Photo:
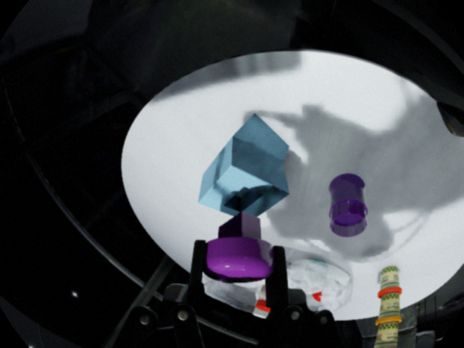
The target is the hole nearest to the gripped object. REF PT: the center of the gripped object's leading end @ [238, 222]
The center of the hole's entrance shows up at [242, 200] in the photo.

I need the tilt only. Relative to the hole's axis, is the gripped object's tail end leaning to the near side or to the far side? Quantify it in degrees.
far side, 0.3 degrees
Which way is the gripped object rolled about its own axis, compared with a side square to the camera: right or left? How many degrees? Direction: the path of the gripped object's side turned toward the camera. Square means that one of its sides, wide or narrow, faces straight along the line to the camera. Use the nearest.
right, 35.9 degrees
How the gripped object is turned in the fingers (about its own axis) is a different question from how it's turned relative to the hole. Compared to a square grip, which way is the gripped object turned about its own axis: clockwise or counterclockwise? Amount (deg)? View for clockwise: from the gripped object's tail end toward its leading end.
clockwise, 24.1 degrees
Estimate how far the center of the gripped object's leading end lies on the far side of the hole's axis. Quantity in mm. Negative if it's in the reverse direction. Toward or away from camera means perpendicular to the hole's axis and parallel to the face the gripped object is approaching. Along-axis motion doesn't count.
-10.1
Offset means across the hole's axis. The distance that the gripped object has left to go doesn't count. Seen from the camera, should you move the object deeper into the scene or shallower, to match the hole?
Deeper
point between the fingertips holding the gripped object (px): [238, 245]
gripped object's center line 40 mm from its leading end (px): [237, 280]
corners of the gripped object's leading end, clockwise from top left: [218, 226], [241, 210], [260, 217], [236, 232]
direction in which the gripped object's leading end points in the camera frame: [0.03, -0.72, 0.69]
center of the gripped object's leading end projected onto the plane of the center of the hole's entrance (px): [238, 193]
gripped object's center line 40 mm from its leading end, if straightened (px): [237, 279]
